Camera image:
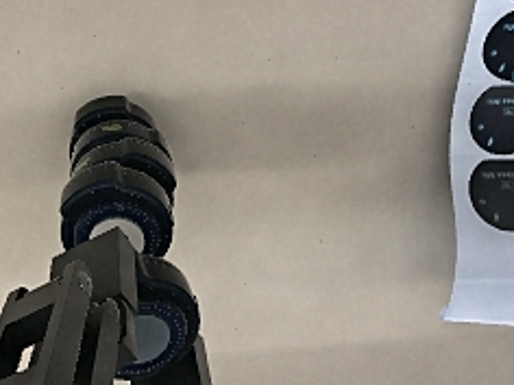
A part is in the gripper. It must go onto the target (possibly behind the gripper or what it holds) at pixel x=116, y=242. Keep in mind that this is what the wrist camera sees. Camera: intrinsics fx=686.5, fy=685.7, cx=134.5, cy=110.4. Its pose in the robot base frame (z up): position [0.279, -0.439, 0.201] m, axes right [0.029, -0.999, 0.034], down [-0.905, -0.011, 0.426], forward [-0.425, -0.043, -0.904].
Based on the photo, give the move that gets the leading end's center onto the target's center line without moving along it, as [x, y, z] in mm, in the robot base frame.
[6.1, 2.9, 0.0]

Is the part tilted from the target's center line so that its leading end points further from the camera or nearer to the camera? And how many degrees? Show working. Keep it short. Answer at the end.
Leading end at (129, 301)
10 mm back along its center line: (136, 330)
If it were straight, that would be at (130, 331)
The difference has a component of 0.4 px nearer to the camera
At about 3.4 px/mm, that's 0.4 / 3.4 = 0.1 mm
Its back end leans asin(0.1 / 10) = 1° that way, so its leading end points further from the camera
=> 1° further

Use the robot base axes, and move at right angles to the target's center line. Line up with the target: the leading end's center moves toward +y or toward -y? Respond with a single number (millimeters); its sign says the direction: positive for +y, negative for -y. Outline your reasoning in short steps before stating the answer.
Move to the right ≈ -2.7 mm, along [0.04, -1.00, 0.00]
Move further from the camera ≈ -6.3 mm, along [-1.00, -0.04, 0.00]
y: -2.7 × -1.0 + -6.3 × -0.04 = 3.0 mm
=> 3.0

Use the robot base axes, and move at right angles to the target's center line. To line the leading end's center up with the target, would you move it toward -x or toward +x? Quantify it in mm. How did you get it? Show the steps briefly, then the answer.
Move to the right ≈ -2.7 mm, along [0.04, -1.00, 0.00]
Move further from the camera ≈ -6.3 mm, along [-1.00, -0.04, 0.00]
x: -2.7 × 0.04 + -6.3 × -1.0 = 6.2 mm
=> 6.2 mm +x

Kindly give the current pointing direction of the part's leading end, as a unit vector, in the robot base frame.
[-0.02, 0.14, -0.99]

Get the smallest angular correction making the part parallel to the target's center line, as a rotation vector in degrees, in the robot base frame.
[-8, -1, 0]

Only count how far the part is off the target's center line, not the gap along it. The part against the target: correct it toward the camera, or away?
toward the camera

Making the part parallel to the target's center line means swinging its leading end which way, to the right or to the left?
right

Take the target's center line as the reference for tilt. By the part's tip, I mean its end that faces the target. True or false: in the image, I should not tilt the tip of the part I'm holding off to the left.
True

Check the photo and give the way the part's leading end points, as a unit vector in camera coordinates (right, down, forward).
[-0.17, -0.41, 0.90]

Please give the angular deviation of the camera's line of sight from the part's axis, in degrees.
41

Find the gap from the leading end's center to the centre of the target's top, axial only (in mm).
14.8

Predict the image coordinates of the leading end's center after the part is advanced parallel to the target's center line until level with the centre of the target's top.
(127, 262)

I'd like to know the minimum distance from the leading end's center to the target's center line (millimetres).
6.8
